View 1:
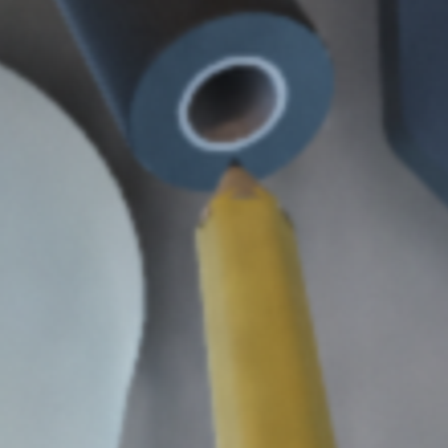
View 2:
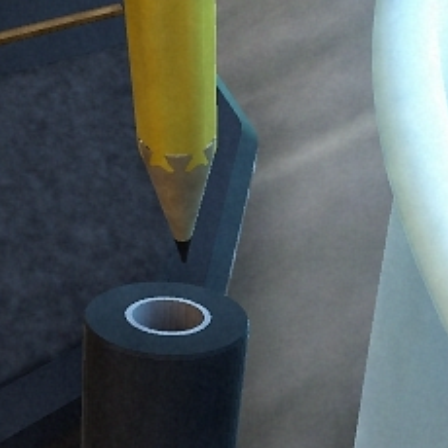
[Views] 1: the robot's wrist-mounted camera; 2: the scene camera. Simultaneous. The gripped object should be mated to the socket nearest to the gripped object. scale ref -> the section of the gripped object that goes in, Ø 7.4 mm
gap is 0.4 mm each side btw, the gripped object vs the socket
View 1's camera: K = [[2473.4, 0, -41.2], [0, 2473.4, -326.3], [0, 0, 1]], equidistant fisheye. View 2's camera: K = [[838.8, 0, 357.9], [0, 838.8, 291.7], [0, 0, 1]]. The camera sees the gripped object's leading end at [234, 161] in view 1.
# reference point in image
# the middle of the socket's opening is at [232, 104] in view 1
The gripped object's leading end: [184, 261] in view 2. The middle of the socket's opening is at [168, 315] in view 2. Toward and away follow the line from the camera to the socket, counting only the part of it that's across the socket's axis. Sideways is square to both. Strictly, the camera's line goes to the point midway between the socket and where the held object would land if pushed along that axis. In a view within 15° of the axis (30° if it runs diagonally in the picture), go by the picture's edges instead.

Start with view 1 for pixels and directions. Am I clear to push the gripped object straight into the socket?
No. Swing the gripped object's back end 7° right and 22° to the far side, pivoting on its leading end. Move the gripped object 2 mm right and 1 mm to the far side. Then slide it straight in.
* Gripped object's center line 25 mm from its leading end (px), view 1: [251, 278]
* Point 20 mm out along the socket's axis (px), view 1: [312, 243]
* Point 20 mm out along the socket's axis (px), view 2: [179, 148]
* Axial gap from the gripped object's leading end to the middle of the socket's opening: 8 mm
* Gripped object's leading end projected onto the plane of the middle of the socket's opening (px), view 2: [179, 324]
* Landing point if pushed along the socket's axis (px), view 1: [204, 108]
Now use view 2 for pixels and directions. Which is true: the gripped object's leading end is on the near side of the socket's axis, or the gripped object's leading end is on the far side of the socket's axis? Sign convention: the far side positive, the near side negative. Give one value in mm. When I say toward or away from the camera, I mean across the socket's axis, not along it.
-2
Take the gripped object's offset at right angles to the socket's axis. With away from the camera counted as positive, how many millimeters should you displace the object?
2 mm
